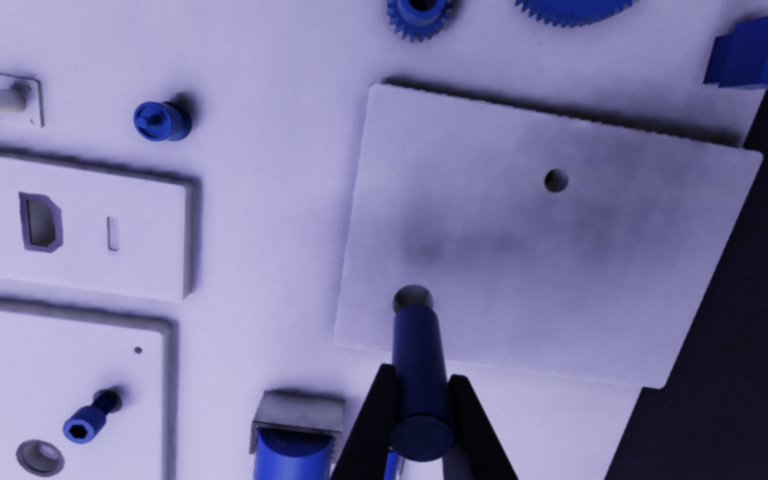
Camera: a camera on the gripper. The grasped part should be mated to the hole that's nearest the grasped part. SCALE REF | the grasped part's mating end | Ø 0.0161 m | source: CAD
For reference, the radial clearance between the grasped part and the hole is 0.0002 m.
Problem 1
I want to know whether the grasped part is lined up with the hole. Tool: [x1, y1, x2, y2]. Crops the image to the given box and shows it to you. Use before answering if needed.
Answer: [300, 170, 590, 460]
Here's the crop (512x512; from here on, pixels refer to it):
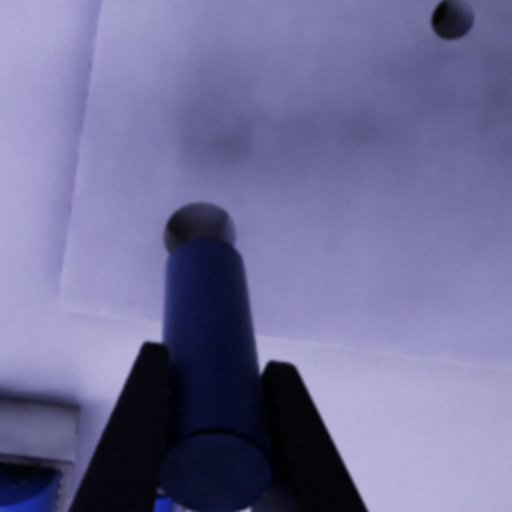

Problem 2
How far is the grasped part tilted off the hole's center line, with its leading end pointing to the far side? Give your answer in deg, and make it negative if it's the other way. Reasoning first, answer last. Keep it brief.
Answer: Leading end at [204, 270]
30 mm back along its center line: [210, 375]
If it were straight, that would be at [222, 361]
The difference has a component of 11.7 px to the far side
At about 5.3 px/mm, that's 11.7 / 5.3 = 2.2 mm
Its rear end leans asin(2.2 / 30) = 4° that way, so its leading end points to the near side
Answer: -4

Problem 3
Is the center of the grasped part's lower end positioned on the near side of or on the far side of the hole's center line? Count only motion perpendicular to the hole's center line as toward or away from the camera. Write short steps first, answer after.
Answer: Leading end at [204, 270], hole at [200, 236]
Gap along the axis ≈ 22.6 mm
Pushed straight in, it lands at [195, 222]
Its miss has a component of 14.4 px to the near side
Scale that way ≈ 3.93 px/mm
Offset = 14.4 / 3.93 = 3.7 mm
Answer: Near side
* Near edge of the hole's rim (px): [193, 203]
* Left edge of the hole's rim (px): [164, 242]
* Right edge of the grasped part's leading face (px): [244, 264]
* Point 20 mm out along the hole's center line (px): [209, 279]
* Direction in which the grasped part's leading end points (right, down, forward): [0.04, -0.37, 0.93]
